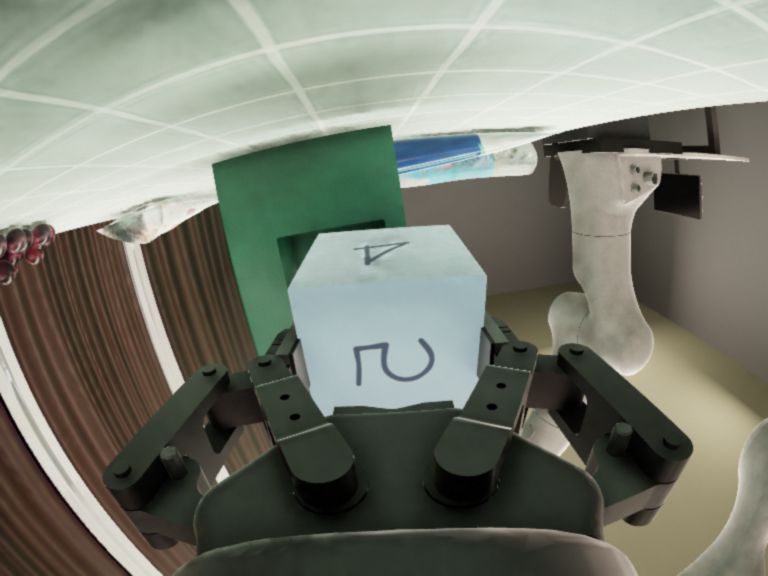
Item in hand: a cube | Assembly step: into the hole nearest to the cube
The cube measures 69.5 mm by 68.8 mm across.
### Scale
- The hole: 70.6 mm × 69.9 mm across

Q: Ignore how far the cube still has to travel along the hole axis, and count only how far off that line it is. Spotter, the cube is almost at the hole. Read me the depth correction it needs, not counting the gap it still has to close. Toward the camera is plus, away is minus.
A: -10.6 mm
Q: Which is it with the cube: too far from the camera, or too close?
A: Too close to the camera, 10.6 mm.
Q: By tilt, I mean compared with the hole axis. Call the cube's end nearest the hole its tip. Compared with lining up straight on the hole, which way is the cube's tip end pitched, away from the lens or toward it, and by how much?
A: Toward the lens, 7°
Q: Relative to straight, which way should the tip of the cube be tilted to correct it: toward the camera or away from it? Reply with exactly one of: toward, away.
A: away
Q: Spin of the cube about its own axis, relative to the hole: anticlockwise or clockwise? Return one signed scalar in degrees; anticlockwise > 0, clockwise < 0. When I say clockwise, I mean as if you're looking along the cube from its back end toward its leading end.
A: -5
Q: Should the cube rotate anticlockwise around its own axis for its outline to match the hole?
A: Yes
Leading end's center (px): [388, 288]
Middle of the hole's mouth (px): [338, 281]
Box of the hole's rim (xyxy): [276, 219, 400, 336]
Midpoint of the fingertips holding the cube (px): [391, 333]
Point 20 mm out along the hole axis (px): [335, 290]
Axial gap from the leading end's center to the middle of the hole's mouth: 32.7 mm
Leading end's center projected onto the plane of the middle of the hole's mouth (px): [386, 273]
